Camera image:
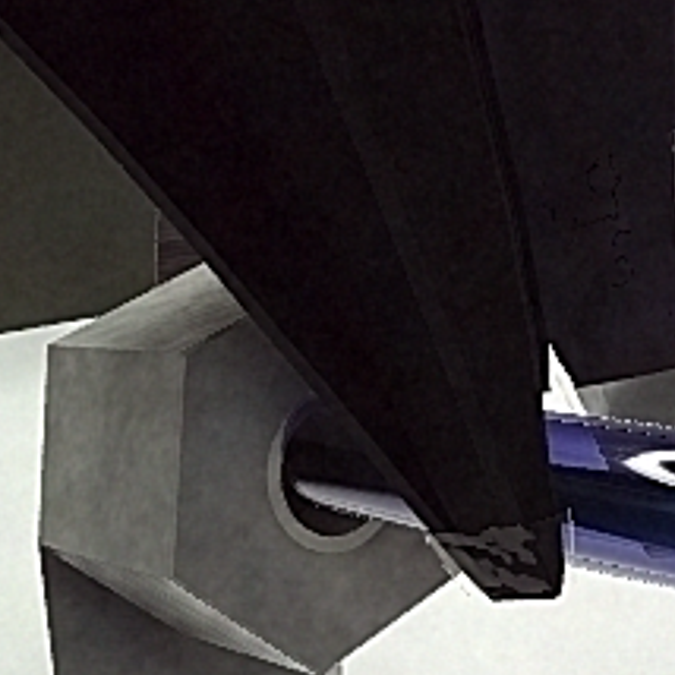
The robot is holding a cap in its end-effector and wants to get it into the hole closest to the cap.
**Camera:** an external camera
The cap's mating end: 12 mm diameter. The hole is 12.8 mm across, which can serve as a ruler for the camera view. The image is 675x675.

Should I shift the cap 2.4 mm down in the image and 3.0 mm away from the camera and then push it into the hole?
Yes. It's already straight, so go ahead.
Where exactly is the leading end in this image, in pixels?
(335, 445)
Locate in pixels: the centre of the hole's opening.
(336, 471)
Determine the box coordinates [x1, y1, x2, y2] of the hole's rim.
[281, 406, 388, 536]
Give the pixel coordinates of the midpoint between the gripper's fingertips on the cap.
(601, 557)
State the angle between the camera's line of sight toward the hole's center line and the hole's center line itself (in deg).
36
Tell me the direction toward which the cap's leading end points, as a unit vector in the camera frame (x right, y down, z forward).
[-0.65, -0.15, 0.75]
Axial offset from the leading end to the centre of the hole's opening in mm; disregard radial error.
3.3 mm
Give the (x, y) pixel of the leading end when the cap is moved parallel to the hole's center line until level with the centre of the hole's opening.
(314, 442)
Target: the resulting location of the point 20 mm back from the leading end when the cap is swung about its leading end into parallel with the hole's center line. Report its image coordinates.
(471, 462)
